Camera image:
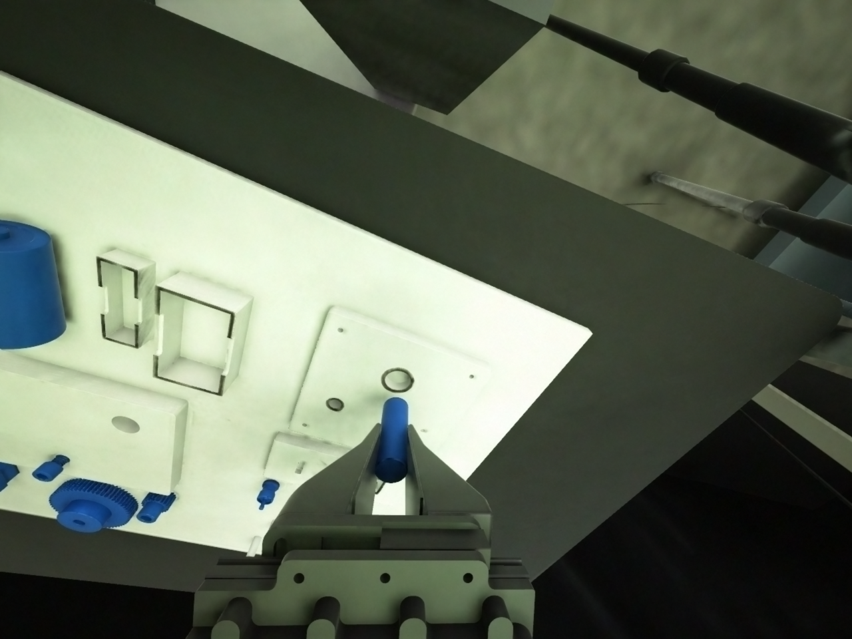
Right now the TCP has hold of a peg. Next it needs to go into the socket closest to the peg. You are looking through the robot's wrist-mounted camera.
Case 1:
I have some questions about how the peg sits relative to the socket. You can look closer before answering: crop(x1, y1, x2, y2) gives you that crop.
crop(320, 330, 490, 500)
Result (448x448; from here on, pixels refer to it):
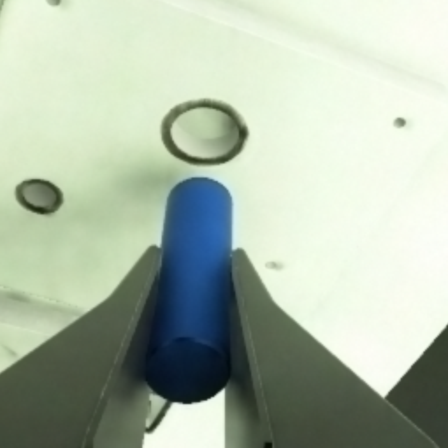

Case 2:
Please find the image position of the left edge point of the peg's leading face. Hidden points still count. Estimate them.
(166, 201)

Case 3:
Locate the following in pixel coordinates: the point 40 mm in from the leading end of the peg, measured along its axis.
(190, 333)

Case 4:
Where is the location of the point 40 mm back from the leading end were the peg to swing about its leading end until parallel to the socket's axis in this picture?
(186, 359)

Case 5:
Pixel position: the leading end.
(199, 203)

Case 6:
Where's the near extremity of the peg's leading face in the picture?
(202, 175)

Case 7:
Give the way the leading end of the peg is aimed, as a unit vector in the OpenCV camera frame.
[-0.05, -0.35, 0.94]

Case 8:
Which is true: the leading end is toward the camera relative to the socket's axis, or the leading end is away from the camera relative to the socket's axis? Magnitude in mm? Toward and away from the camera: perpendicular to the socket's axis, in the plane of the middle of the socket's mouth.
Away, 5 mm

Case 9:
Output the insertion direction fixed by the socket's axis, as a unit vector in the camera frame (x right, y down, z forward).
[-0.02, -0.50, 0.86]

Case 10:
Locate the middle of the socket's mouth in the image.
(204, 134)

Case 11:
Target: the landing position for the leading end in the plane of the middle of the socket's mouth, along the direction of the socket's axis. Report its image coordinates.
(204, 148)

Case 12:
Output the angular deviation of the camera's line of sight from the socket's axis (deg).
42 deg

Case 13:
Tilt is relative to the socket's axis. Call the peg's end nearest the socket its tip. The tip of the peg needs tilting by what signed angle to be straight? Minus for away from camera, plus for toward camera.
+10°

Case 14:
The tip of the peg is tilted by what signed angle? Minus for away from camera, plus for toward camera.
-10°
